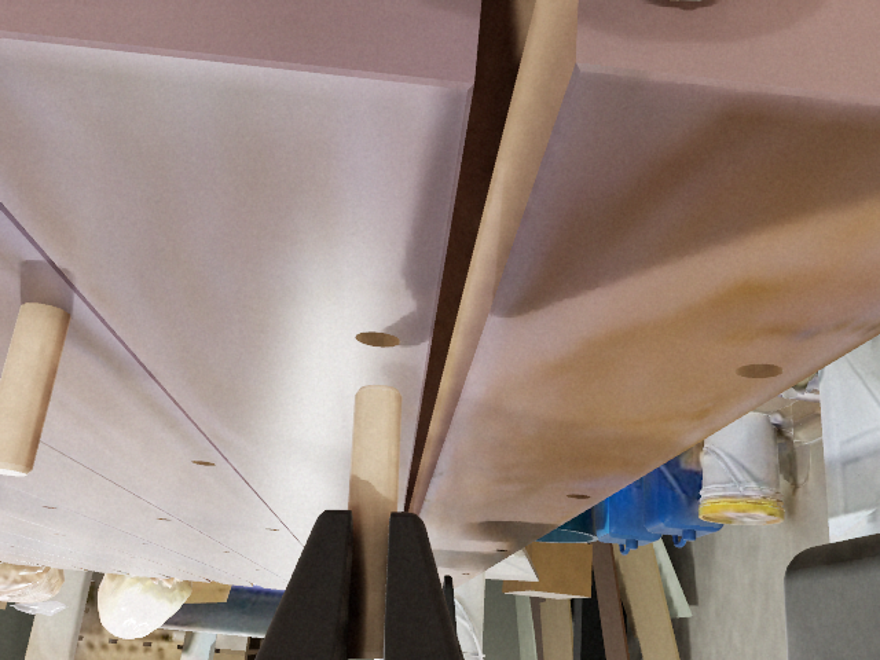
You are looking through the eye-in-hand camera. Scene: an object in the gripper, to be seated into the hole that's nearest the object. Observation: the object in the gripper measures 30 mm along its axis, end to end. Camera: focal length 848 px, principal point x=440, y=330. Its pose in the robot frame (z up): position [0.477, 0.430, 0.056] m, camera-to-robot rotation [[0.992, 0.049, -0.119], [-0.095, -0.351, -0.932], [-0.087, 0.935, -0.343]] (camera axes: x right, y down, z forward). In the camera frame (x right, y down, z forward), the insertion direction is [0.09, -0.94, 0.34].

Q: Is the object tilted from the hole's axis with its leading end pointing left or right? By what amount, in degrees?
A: left, 4 deg
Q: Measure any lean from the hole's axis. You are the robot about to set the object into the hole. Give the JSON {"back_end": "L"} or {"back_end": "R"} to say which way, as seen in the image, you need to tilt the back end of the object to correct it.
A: {"back_end": "L"}
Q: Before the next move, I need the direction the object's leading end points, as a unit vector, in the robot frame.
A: [-0.07, -0.01, -1.00]
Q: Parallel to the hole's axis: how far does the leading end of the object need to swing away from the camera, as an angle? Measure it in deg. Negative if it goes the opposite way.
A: -1
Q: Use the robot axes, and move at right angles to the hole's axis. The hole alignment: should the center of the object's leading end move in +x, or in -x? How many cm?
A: 0.0 cm
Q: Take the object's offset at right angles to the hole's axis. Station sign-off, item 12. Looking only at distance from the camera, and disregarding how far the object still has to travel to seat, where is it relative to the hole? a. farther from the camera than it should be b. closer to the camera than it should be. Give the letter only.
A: a
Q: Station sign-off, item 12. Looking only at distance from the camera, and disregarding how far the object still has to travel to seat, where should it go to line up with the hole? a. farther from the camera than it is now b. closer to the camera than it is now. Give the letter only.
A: b
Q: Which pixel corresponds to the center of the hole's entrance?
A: x=377, y=339
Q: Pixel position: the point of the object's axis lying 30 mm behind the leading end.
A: x=365, y=658
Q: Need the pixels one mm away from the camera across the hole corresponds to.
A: 2.7
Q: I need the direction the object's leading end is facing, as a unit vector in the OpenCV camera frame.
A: [0.02, -0.93, 0.36]
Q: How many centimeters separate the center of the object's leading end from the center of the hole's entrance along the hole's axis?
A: 0.5 cm
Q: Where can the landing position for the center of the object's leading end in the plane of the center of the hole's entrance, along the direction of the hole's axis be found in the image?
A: x=383, y=348
